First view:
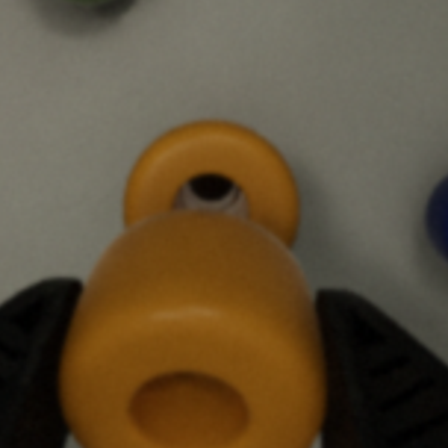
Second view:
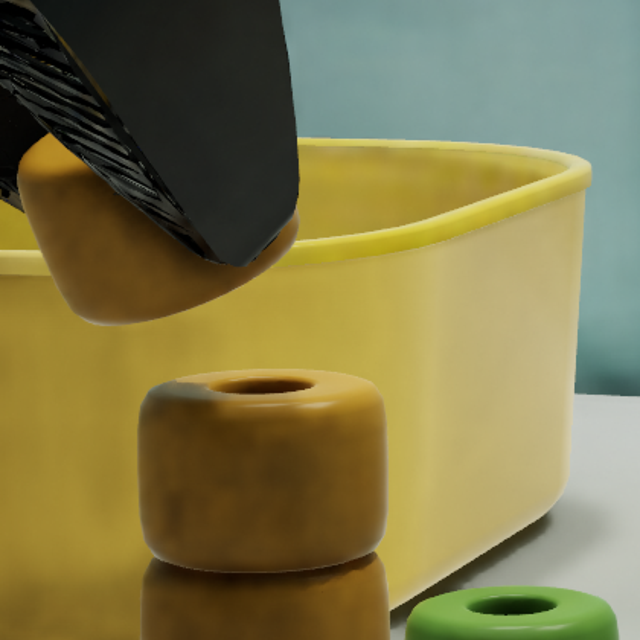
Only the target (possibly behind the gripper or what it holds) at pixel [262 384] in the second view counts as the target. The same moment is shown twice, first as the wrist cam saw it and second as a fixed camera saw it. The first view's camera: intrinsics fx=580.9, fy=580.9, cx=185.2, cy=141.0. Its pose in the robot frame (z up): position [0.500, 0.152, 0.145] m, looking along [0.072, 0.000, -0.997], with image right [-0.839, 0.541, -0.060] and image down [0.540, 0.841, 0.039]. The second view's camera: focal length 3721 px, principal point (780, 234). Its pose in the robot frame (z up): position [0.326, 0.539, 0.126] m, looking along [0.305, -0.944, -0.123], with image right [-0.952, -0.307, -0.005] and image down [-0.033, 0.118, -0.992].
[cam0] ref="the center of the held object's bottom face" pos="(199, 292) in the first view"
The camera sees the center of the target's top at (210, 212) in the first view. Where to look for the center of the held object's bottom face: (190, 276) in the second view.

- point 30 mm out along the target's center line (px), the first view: (205, 262)
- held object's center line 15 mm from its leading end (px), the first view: (191, 385)
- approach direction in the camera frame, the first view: [0.06, -0.04, 1.00]
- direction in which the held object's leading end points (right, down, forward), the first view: [0.07, -0.41, 0.91]
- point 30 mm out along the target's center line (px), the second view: (256, 119)
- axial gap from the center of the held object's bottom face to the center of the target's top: 12.9 mm
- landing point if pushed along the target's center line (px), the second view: (193, 391)
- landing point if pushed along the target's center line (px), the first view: (202, 266)
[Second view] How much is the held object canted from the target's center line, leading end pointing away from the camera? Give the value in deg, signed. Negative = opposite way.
11
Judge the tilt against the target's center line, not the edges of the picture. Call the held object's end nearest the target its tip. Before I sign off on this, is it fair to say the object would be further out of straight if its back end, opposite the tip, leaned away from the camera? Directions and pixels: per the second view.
No
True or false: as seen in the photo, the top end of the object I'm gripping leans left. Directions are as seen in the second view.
True
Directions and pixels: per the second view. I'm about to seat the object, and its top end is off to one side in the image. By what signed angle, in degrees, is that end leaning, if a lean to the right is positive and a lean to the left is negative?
-19°
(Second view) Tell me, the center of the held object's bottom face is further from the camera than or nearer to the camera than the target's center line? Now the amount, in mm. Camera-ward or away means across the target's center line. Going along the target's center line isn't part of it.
nearer, 3.1 mm
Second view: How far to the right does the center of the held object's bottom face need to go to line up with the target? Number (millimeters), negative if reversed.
7.6
